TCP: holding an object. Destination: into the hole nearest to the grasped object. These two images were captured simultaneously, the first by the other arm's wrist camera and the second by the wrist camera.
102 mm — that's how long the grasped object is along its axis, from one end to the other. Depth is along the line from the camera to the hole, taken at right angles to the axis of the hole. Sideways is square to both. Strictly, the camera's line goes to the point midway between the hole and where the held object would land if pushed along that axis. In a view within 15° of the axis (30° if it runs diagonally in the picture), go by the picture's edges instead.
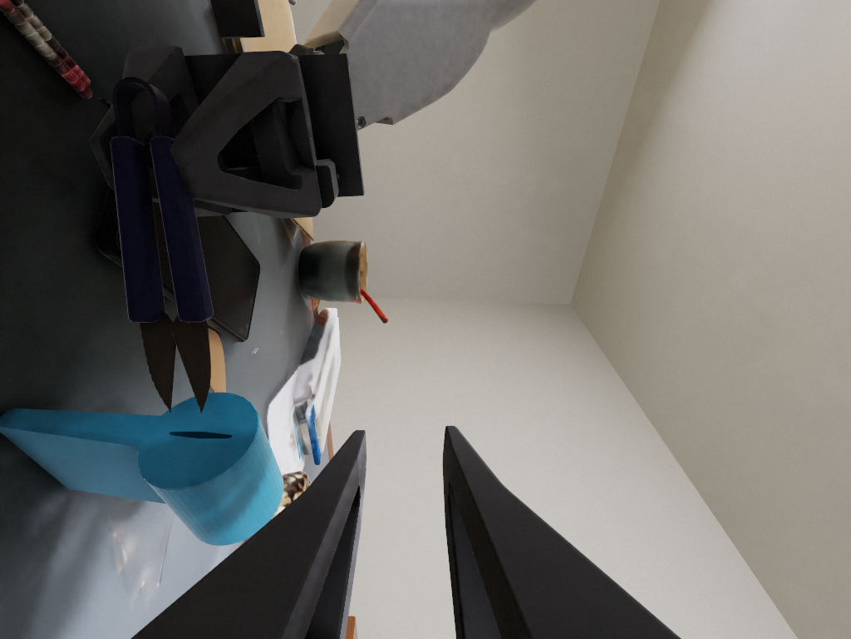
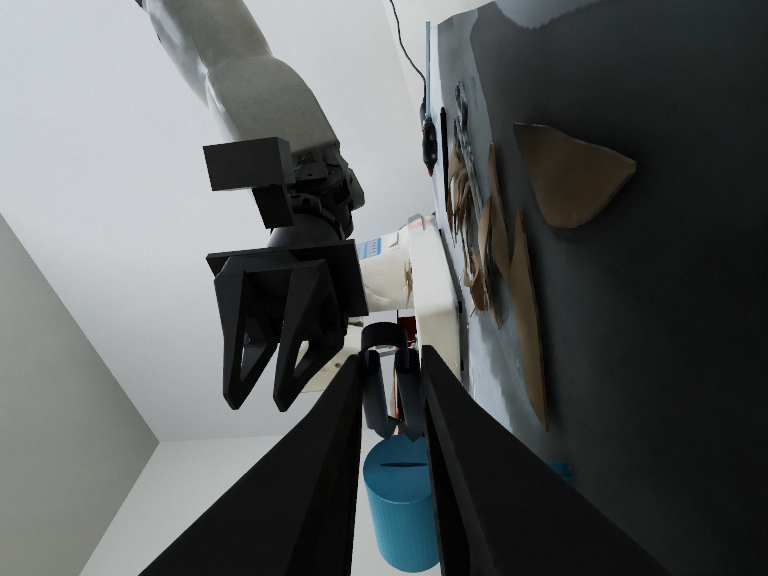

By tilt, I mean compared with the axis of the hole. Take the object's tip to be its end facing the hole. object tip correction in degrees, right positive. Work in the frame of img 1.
18
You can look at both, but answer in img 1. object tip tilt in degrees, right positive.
-18
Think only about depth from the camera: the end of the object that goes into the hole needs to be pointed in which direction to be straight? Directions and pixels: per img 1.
Away from the camera
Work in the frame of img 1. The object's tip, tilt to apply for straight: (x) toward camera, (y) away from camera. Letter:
y
